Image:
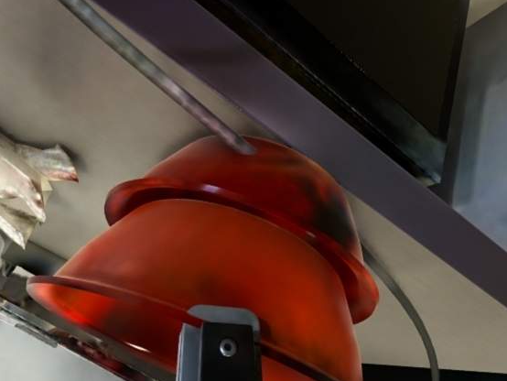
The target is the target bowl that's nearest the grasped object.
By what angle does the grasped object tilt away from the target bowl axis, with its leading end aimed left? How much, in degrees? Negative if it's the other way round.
1
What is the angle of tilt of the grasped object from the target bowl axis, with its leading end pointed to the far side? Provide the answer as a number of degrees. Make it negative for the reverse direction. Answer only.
0
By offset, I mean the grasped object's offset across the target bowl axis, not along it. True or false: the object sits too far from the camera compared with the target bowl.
False
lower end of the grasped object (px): [234, 256]
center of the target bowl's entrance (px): [231, 267]
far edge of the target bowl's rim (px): [218, 300]
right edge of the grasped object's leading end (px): [331, 293]
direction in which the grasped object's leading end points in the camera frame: [0.34, -0.83, 0.44]
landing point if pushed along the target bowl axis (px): [236, 249]
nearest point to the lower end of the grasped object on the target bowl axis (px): [228, 273]
